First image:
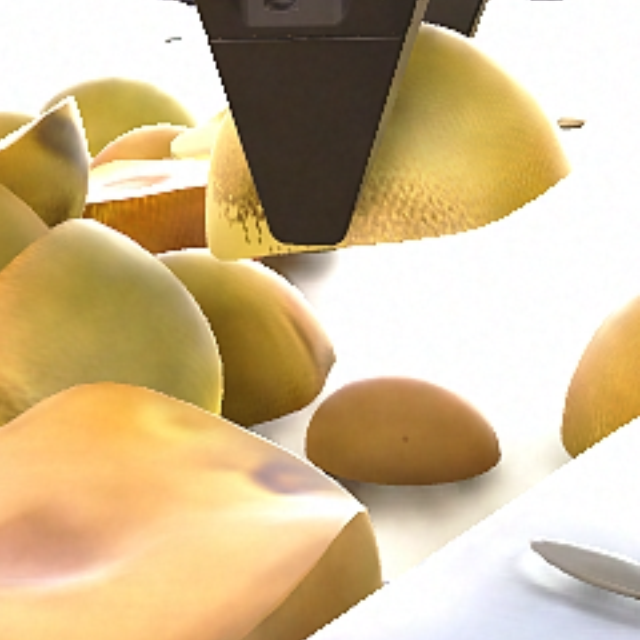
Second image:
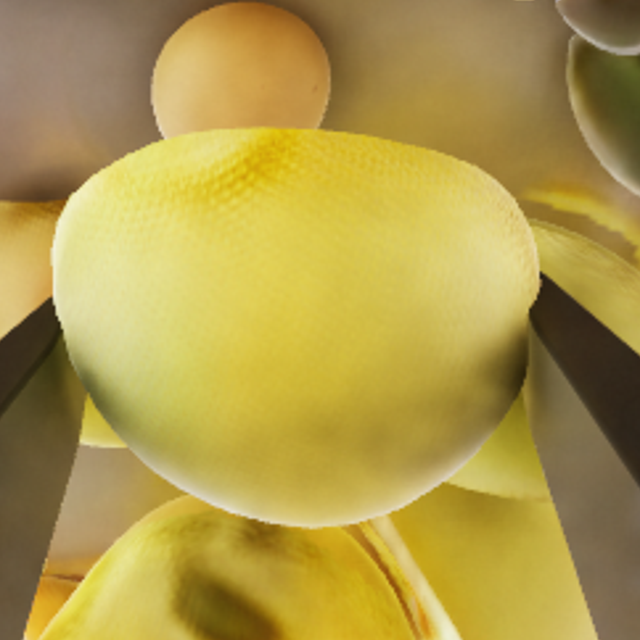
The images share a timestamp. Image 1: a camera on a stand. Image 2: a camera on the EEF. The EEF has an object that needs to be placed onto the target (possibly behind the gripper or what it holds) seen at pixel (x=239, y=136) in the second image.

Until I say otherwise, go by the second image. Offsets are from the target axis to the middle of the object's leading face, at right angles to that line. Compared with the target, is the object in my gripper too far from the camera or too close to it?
It's too close to the camera.

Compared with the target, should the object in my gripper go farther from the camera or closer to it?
It should go farther from the camera.

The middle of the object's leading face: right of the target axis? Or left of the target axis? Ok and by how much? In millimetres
7.8 mm right

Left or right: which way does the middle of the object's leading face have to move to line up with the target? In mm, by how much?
7.8 mm left

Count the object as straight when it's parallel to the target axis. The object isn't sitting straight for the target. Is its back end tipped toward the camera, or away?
Away

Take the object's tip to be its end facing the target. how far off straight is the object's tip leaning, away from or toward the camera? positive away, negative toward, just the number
-7.0°
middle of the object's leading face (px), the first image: (384, 212)
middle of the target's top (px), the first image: (394, 379)
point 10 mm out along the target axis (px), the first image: (390, 324)
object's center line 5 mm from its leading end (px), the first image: (378, 183)
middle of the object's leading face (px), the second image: (291, 270)
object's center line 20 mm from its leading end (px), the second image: (292, 406)
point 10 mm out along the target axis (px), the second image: (238, 178)
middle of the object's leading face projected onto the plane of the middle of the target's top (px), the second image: (288, 122)
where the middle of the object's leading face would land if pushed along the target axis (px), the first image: (397, 395)

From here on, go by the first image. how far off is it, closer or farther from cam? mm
closer, 8.3 mm
